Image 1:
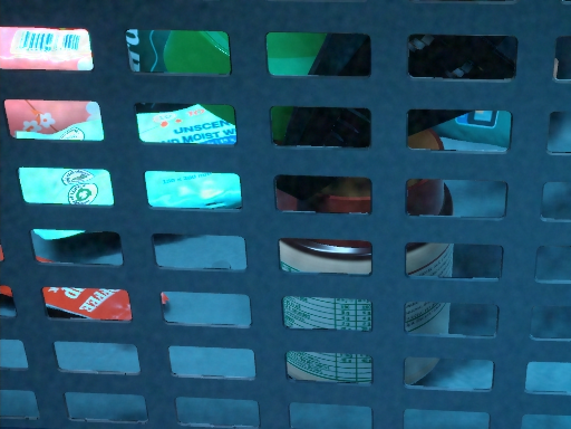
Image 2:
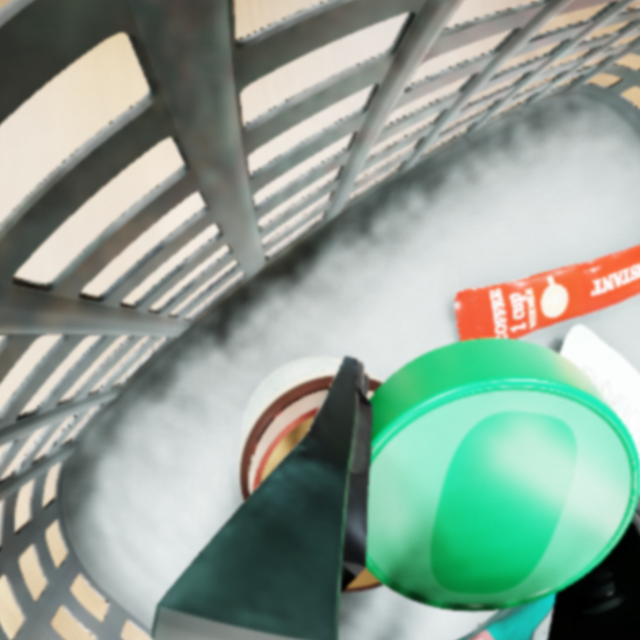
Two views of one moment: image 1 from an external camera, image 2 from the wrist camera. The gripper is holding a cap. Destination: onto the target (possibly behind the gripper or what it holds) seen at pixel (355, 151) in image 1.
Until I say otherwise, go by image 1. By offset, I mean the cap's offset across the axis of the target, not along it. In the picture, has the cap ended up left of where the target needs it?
Yes
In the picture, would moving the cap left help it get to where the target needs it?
No
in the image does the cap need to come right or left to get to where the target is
right
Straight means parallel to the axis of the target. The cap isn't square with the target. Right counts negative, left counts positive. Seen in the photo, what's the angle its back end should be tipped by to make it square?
23°
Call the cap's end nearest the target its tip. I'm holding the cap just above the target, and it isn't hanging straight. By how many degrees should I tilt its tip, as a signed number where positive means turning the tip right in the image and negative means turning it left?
23°
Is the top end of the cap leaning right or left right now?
Right
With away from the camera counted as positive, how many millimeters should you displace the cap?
-8.5 mm
